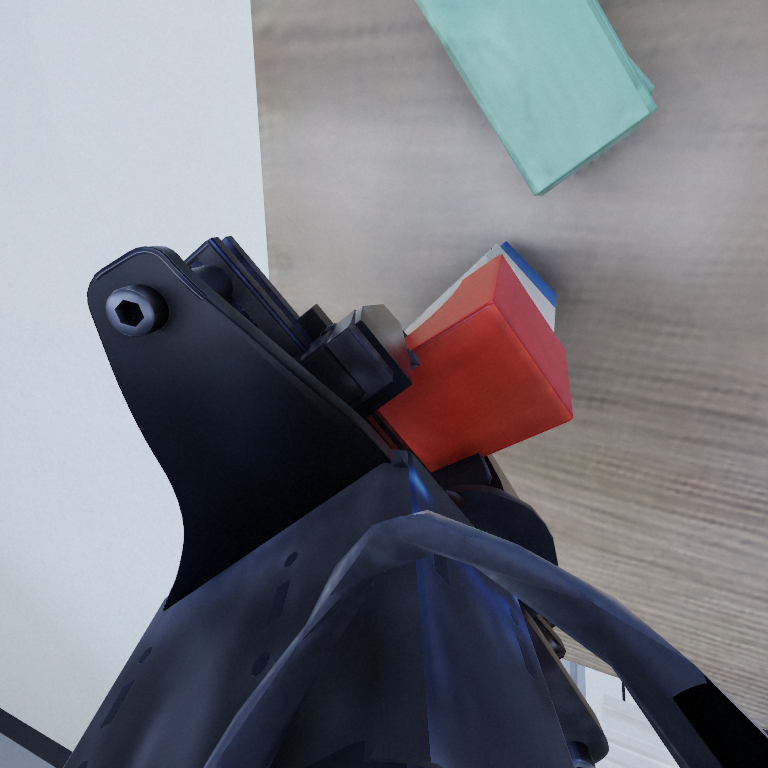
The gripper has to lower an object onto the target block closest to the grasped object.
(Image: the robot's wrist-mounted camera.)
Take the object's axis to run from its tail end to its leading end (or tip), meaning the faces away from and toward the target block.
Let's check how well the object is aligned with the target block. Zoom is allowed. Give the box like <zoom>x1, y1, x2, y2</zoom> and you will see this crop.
<zoom>250, 80, 710, 540</zoom>
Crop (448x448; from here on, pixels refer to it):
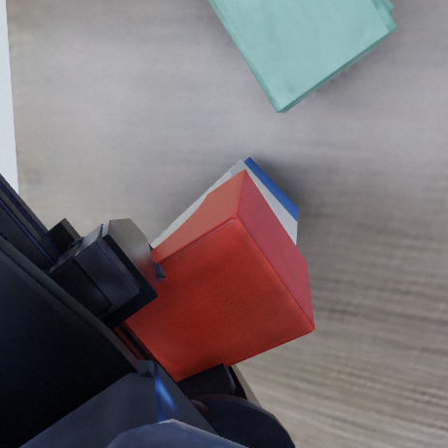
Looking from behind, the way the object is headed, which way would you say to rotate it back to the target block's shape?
Counterclockwise.
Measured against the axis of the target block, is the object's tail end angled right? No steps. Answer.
yes
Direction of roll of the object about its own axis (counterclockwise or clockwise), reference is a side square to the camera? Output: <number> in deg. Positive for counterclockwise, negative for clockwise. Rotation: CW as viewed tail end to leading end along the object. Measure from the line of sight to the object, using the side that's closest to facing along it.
-34.9
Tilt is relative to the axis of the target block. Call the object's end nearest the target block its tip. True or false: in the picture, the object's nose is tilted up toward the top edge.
True
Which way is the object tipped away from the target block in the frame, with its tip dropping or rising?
rising
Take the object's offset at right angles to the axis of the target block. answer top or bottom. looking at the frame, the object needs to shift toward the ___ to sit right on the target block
bottom
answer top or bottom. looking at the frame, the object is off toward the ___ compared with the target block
top
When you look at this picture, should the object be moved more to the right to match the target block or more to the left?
left
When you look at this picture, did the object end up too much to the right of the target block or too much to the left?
right
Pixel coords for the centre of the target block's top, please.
(186, 272)
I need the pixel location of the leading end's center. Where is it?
(179, 274)
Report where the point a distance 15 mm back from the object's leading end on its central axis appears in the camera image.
(168, 303)
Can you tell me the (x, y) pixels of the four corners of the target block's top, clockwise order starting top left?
(96, 292), (227, 168), (298, 247), (154, 354)
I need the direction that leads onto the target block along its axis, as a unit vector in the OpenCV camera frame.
[0.36, -0.37, 0.86]
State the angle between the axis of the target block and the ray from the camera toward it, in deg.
24.0
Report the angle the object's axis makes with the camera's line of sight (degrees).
31.0
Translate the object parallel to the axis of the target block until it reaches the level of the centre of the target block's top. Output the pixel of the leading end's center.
(194, 255)
